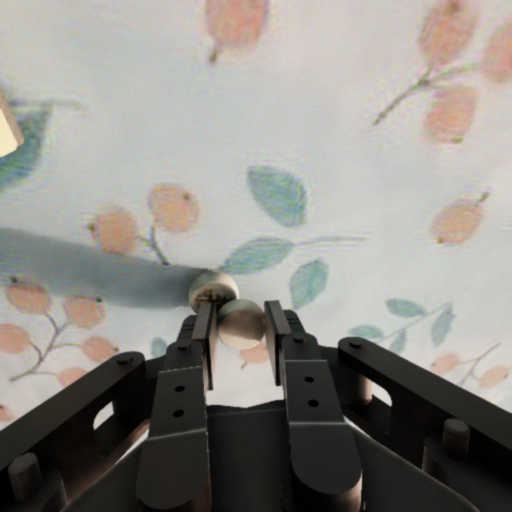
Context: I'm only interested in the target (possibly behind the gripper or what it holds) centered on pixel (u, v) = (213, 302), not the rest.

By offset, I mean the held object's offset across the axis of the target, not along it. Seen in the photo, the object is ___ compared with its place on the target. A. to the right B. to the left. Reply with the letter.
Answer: A
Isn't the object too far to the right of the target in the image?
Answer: Yes
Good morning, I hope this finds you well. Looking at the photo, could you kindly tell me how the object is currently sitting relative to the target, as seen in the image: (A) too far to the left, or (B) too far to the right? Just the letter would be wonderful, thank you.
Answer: B
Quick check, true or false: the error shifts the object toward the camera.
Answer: False
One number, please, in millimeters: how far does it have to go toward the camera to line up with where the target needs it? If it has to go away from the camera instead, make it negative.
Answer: +8.6 mm
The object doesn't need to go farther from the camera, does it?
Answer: No, it doesn't.
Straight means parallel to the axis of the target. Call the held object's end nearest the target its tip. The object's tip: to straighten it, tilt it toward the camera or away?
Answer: Toward, by 6°.
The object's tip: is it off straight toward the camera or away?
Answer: Away, by 6°.
